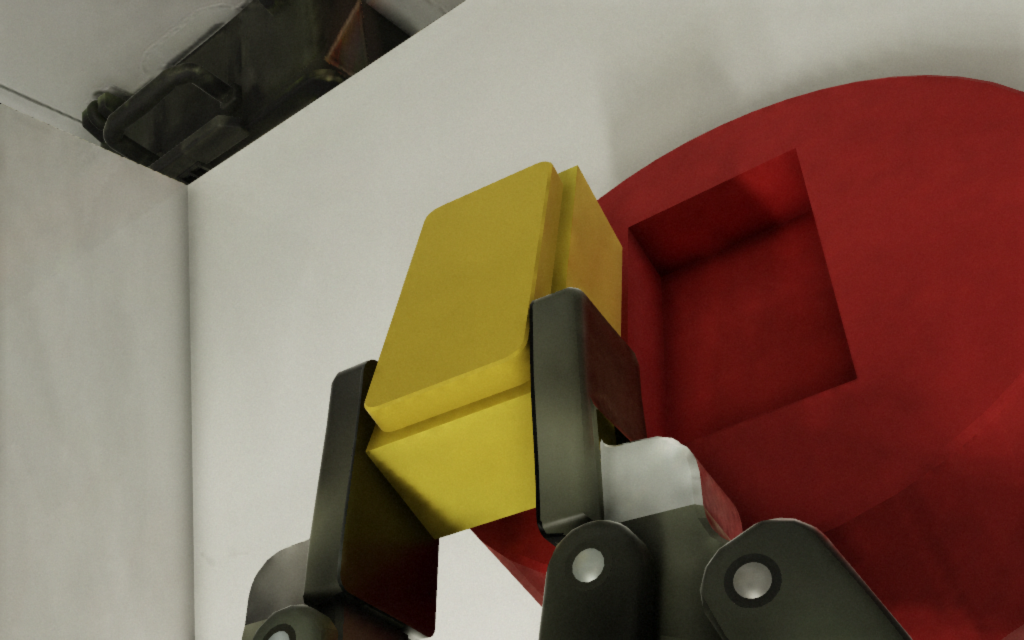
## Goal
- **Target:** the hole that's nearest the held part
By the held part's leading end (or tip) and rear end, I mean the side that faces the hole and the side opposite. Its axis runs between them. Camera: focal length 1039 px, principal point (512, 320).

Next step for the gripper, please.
Tilt the held part's rear end 4.5 degrees left, pivoting on its leading end. Shift the held part 3.5 cm right and 0.2 cm to the far side. Then guide it straight in.
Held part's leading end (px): (535, 377)
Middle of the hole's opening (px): (720, 288)
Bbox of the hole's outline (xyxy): [627, 147, 857, 465]
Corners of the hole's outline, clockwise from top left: (628, 227), (795, 147), (857, 378), (627, 465)
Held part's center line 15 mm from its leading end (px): (493, 311)
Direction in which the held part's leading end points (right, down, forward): [0.47, 0.75, 0.47]
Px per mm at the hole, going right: 5.9
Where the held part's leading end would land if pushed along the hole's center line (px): (559, 407)
